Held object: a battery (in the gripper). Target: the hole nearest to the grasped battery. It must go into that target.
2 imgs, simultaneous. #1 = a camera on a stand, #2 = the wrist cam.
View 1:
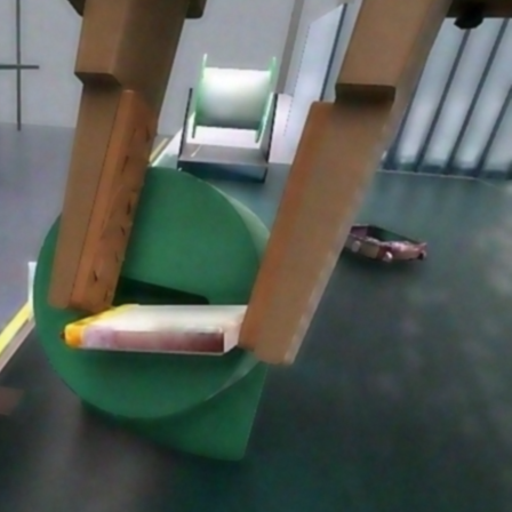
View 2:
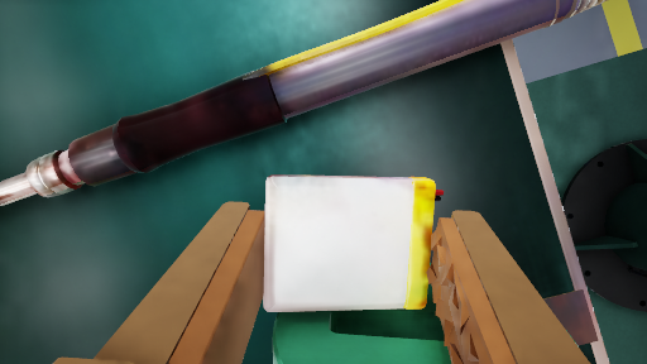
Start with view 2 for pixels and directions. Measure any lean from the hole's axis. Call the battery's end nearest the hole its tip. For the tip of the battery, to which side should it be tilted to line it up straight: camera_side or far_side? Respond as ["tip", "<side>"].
["tip", "far_side"]
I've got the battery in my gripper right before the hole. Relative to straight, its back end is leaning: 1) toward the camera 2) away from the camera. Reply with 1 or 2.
2
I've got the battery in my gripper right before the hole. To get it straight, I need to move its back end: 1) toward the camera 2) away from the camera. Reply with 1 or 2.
1
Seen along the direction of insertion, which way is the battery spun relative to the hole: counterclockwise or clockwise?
It's spun counterclockwise.
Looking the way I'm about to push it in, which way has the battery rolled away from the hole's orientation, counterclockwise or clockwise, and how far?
Counterclockwise, 13°.
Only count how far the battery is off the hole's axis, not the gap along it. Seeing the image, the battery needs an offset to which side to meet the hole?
The right
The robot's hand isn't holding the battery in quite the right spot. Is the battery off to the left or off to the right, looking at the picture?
It's off to the left.
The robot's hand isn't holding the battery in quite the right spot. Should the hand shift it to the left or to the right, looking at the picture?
It should shift it to the right.
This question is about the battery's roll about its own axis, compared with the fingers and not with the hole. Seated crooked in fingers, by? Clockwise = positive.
-13°
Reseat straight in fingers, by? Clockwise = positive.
+13°
